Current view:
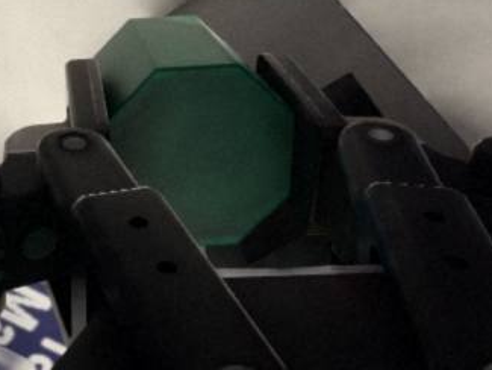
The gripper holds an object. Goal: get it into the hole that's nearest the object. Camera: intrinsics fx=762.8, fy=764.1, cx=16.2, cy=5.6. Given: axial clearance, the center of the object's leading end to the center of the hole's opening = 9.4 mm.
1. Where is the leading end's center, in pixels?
(239, 173)
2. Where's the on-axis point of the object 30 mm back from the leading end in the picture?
(139, 87)
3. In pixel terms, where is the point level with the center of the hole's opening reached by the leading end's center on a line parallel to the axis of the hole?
(263, 202)
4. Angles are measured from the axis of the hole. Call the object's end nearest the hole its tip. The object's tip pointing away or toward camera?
toward
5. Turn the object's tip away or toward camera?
away
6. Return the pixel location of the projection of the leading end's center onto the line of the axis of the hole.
(281, 131)
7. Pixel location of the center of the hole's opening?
(303, 160)
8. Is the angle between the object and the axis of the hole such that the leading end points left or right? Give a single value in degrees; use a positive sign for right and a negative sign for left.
10
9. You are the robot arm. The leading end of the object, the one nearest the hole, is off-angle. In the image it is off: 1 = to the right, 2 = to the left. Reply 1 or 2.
1
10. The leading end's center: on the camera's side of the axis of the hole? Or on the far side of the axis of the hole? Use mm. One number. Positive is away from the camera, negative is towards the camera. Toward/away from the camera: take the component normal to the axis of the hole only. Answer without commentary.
-3.7
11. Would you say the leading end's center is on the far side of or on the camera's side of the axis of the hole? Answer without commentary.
camera's side
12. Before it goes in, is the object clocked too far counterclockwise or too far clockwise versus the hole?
counterclockwise
